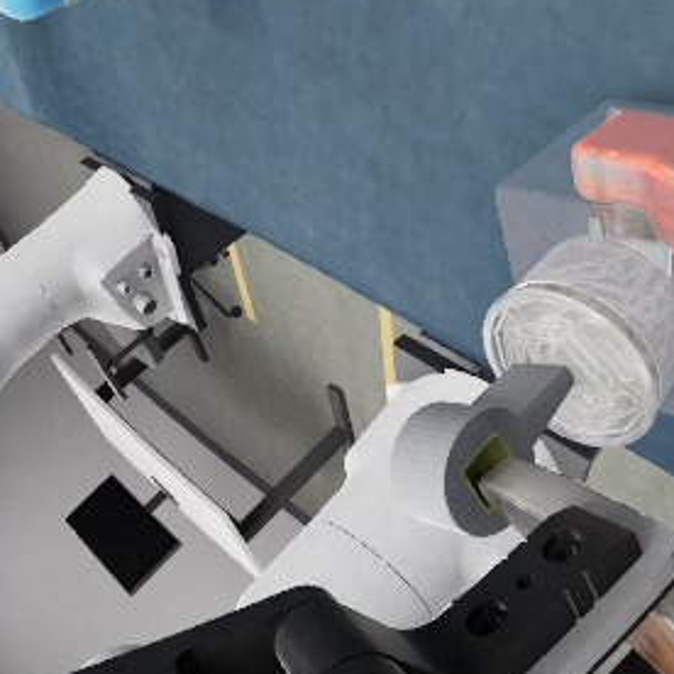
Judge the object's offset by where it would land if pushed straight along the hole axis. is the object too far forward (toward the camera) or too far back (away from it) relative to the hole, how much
too far forward, 2 mm
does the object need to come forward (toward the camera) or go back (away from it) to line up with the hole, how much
back, 2 mm
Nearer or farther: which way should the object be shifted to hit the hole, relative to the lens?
Farther
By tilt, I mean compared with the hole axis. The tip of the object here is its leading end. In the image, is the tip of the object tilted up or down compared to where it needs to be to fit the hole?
up
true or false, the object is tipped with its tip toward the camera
false
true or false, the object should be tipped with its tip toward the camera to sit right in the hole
true
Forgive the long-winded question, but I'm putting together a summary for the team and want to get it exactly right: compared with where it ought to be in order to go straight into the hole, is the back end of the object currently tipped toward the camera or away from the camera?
Toward
